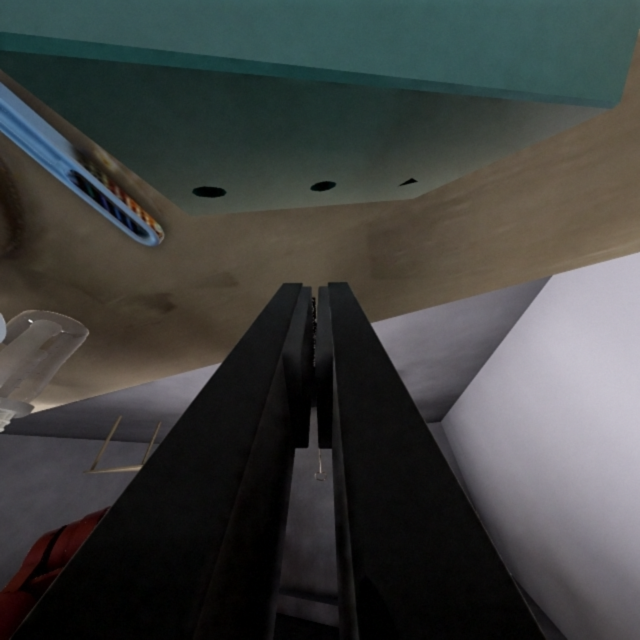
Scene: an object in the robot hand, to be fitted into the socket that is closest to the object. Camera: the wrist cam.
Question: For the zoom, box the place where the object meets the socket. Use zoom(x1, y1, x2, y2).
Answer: zoom(200, 160, 420, 380)
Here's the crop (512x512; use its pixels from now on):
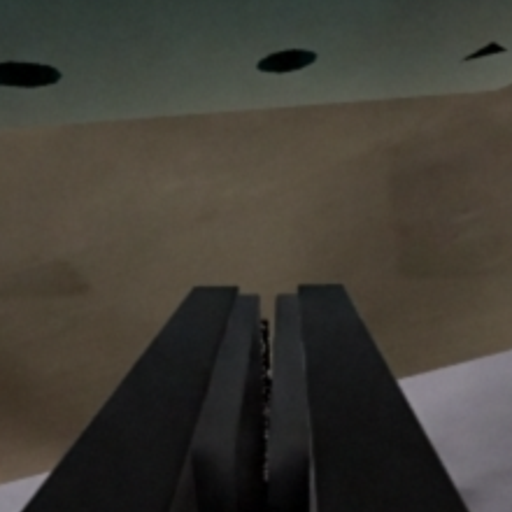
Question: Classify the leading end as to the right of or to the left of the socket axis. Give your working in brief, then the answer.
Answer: Leading end at [265, 319], socket at [286, 62]
Gap along the axis ≈ 30.3 mm
Pushed straight in, it lands at [226, 71]
Its miss has a component of 61.3 px to the left
Scale that way ≈ 8.36 px/mm
Offset = 61.3 / 8.36 = 7.3 mm
So: Left
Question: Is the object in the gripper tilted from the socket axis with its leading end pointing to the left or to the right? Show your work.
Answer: Leading end at [265, 319]
10 mm back along its center line: [267, 379]
If it were straight, that would be at [275, 385]
The difference has a component of 8.0 px to the left
At about 6.65 px/mm, that's 8.0 / 6.65 = 1.2 mm
Its tail end leans asin(1.2 / 10) = 7° that way, so its leading end points to the right
So: Right
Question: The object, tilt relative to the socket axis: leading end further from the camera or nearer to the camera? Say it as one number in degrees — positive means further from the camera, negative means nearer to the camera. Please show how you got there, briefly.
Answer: If it were straight, the object would be seen about 101° from end-on
It's seen about 115° from end-on
Its tail end leans 115 - 101 = 14° further from the camera, so its leading end points nearer to the camera
So: -14
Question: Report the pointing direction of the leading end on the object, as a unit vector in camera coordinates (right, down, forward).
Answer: [-0.02, -0.85, -0.53]
